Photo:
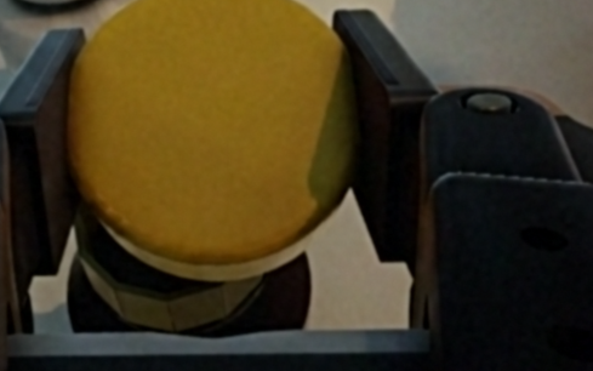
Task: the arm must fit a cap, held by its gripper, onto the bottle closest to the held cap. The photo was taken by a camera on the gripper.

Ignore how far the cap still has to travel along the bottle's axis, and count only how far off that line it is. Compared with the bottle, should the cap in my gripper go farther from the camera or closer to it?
It should go farther from the camera.

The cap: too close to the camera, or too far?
Too close

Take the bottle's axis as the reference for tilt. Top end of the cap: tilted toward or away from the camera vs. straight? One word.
toward

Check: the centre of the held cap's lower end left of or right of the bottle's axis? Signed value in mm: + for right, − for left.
9.4

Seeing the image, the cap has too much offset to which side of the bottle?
The right
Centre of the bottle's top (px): (168, 205)
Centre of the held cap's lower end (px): (213, 144)
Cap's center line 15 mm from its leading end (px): (211, 108)
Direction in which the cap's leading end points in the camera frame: [0.09, 0.41, 0.91]
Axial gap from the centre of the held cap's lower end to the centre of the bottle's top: 21.6 mm
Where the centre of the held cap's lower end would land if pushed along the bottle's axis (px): (223, 216)
